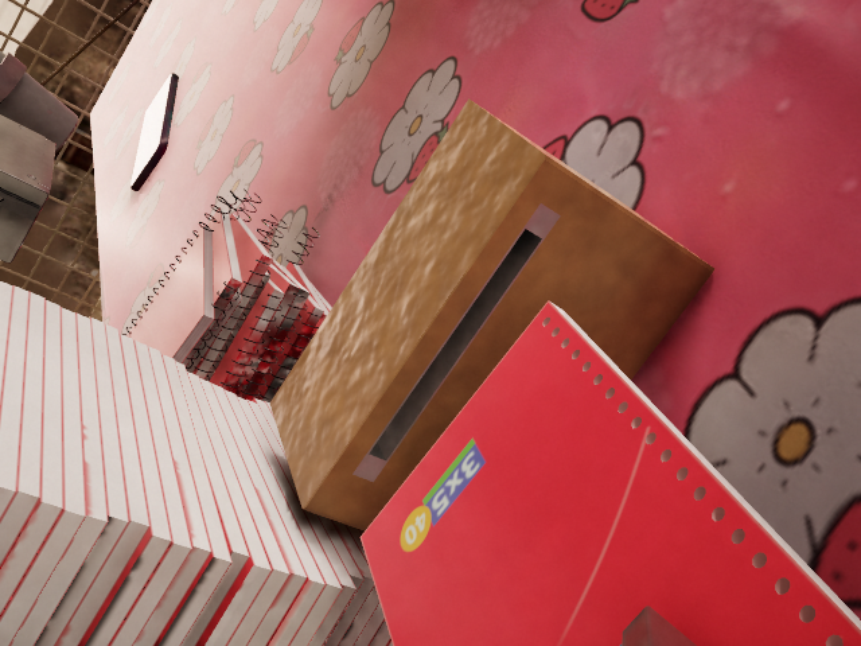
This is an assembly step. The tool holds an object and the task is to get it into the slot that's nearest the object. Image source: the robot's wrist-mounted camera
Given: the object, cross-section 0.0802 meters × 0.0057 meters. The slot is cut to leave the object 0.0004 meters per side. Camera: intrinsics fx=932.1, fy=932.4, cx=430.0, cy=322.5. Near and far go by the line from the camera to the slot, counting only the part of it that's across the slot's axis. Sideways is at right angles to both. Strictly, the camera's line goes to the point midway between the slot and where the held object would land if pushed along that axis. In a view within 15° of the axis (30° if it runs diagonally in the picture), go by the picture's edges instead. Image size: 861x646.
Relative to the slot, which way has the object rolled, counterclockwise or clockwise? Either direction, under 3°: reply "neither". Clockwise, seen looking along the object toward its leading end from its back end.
Clockwise

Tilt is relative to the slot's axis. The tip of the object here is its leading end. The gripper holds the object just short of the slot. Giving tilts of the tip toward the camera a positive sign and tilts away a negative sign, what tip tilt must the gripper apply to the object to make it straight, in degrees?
+5°

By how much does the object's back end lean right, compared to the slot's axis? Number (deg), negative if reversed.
-1

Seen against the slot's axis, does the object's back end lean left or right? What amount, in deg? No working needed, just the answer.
Left, 1°

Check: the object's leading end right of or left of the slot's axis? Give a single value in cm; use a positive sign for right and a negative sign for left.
-1.0

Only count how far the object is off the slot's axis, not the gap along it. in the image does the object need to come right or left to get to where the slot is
right
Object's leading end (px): (459, 427)
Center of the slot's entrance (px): (453, 349)
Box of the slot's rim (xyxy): [368, 228, 542, 460]
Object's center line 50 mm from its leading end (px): (525, 546)
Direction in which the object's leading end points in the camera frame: [-0.25, -0.40, 0.88]

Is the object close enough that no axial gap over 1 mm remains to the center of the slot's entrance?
No
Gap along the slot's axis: 3.2 cm
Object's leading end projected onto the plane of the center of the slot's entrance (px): (422, 365)
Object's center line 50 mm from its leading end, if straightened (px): (537, 554)
